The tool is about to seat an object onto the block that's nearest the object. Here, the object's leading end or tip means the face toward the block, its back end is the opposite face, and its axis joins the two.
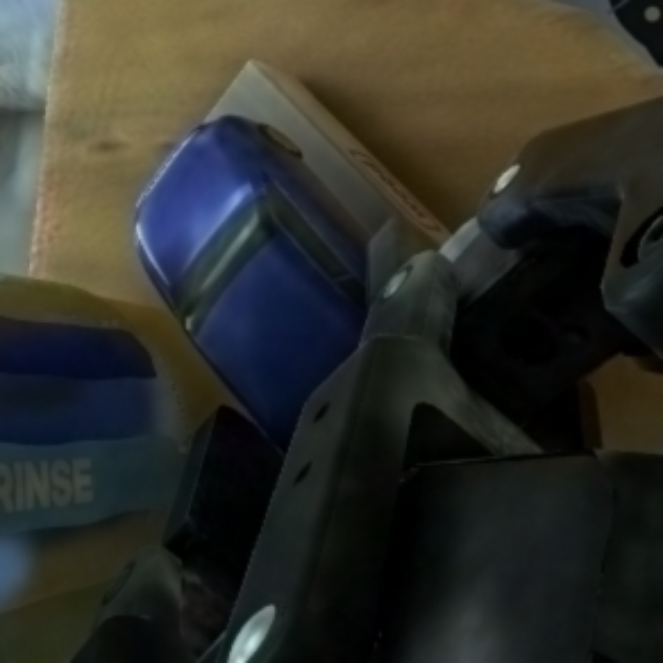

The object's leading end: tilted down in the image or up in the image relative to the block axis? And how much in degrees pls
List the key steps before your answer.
Leading end at (313, 294)
20 mm back along its center line: (241, 288)
If it were straight, that would be at (240, 286)
The difference has a component of 2.2 px down in the image
At about 6.72 px/mm, that's 2.2 / 6.72 = 0.3 mm
Its back end leans asin(0.3 / 20) = 1° that way, so its leading end points up in the image
Answer: Up, 1°
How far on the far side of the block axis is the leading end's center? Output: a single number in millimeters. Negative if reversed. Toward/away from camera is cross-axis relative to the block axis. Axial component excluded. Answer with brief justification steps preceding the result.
Leading end at (313, 294), block at (331, 238)
Gap along the axis ≈ 7.1 mm
Pushed straight on, it lands at (335, 297)
Its miss has a component of 13.6 px toward the camera
Scale that way ≈ 4.9 px/mm
Offset = 13.6 / 4.9 = 2.8 mm
Answer: -2.8
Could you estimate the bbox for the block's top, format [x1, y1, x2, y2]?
[173, 55, 526, 454]
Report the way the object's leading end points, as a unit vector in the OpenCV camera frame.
[0.48, 0.19, 0.86]
